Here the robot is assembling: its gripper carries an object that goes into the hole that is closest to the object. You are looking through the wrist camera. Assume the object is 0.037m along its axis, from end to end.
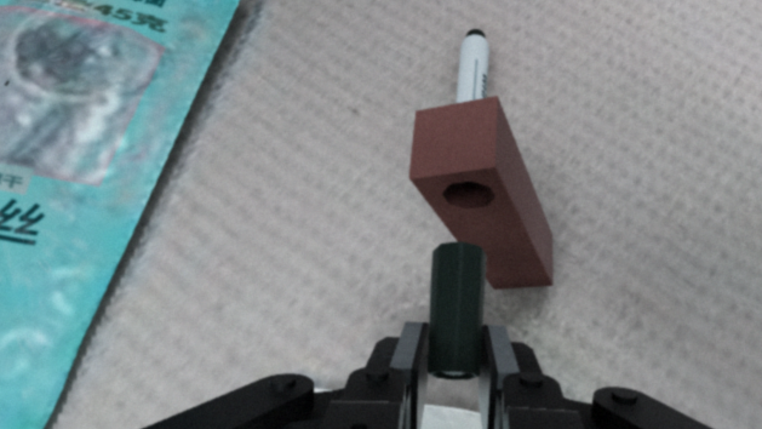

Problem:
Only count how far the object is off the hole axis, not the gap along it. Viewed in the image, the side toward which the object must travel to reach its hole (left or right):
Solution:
Right
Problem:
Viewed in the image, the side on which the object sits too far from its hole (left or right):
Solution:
Left
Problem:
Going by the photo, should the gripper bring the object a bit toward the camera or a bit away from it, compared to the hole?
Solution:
A bit away from the camera, 6.5 mm.
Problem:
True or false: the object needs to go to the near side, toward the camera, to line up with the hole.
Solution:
False
